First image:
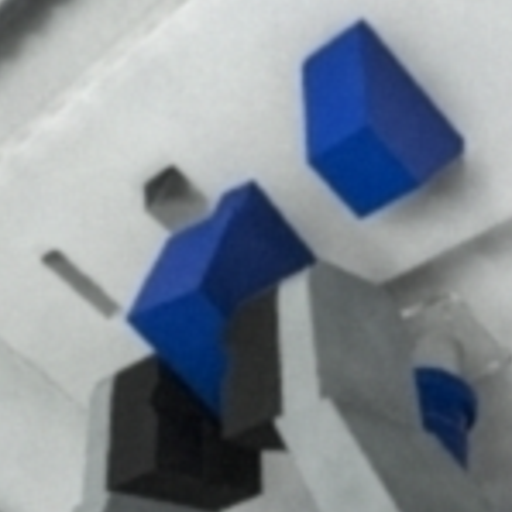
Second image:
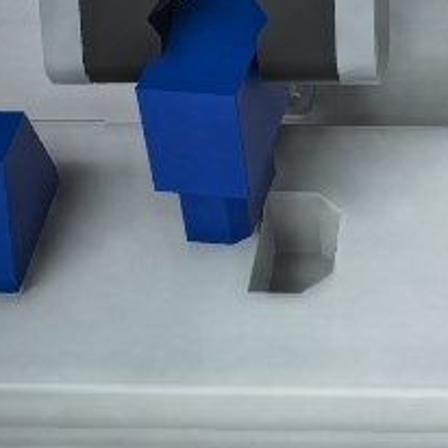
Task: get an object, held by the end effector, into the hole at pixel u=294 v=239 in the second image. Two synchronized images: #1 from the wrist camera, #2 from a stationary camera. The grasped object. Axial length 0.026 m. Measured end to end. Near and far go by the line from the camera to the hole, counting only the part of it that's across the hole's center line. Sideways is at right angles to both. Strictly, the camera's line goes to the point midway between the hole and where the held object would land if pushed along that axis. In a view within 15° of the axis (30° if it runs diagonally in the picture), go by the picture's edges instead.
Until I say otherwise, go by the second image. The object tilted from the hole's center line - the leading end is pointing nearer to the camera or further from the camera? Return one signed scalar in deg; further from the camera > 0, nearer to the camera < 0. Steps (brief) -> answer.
If it were straight, the object would be seen about 49° from end-on
It's seen about 49° from end-on
Its tail end leans 49 - 49 = 0°
Answer: 0
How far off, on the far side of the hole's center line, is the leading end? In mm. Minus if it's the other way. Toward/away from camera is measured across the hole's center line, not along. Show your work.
The second image: leading end at [234, 201], hole at [294, 239]
The first image: leading end at [265, 230], hole at [196, 223]
Let g be the gap along the axis, d the offset away from the second image's camera, and s the offset to the right in the second image
s ≈ -7.1 mm
In the second image it looks 5.9 mm out along the axis: 0.73 g + 0.68 d + 0.02 s = 5.9
In the first image it looks 9.4 mm across the axis (right is positive): 0.98 d - 0.18 s = 9.4
Solving: g = 0.6 mm, d = 8.3 mm
Answer: 8.3
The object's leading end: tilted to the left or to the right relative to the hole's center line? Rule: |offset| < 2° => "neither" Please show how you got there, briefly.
Leading end at [234, 201]
20 mm back along its center line: [216, 80]
If it were straight, that would be at [218, 82]
The difference has a component of 2.1 px to the left
At about 8.18 px/mm, that's 2.1 / 8.18 = 0.3 mm
Its tail end leans asin(0.3 / 20) = 1° that way, so its leading end points to the right
Answer: neither
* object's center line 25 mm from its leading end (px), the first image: [216, 354]
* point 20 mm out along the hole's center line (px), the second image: [282, 119]
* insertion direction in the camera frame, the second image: [-0.02, 0.79, 0.62]
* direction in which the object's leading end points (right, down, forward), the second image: [0.00, 0.79, 0.61]
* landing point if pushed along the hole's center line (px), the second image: [234, 203]
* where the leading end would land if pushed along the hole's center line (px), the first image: [266, 228]
